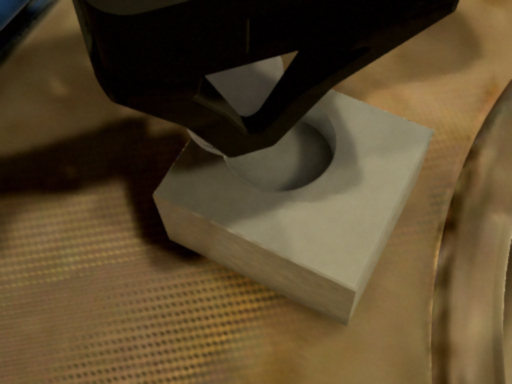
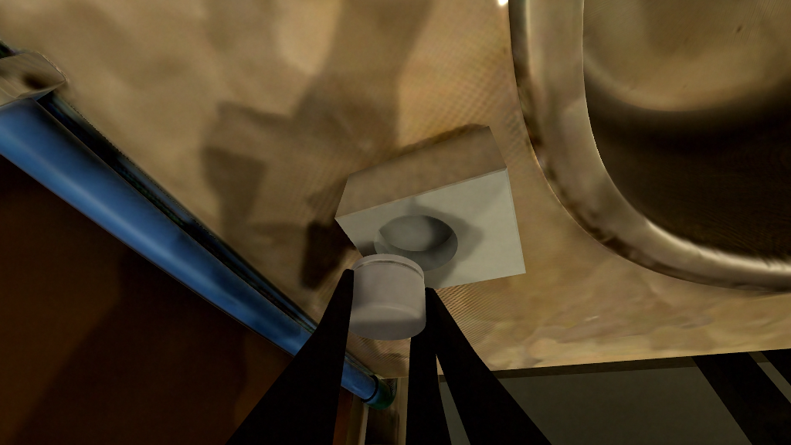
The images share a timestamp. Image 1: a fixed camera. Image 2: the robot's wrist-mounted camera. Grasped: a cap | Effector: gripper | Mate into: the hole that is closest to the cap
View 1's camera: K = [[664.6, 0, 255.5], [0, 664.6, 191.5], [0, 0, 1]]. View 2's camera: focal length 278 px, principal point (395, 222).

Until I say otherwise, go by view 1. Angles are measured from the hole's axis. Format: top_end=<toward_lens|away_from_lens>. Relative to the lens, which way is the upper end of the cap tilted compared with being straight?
top_end=toward_lens
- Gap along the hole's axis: 10.6 mm
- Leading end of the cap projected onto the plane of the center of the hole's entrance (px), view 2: (388, 255)
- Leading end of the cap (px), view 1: (234, 110)
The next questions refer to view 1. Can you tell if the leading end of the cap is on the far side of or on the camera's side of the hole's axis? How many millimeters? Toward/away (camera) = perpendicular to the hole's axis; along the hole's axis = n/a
Far side, 5.1 mm
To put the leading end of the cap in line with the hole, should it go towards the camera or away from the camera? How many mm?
Towards, 5.1 mm
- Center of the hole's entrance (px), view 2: (415, 246)
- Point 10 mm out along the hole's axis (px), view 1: (278, 122)
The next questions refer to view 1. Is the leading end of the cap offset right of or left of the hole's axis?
Left
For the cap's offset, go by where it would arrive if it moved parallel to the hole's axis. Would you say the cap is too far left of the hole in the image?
Yes
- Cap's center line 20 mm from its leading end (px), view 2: (383, 322)
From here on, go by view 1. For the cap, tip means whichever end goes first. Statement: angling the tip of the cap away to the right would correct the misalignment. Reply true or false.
false
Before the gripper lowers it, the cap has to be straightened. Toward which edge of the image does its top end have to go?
Right
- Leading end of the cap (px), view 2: (386, 275)
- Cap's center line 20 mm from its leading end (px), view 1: (226, 72)
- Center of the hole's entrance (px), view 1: (278, 140)
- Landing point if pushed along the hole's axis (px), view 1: (237, 130)
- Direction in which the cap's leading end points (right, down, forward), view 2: [0.04, -0.73, 0.68]
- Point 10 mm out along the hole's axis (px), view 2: (415, 264)
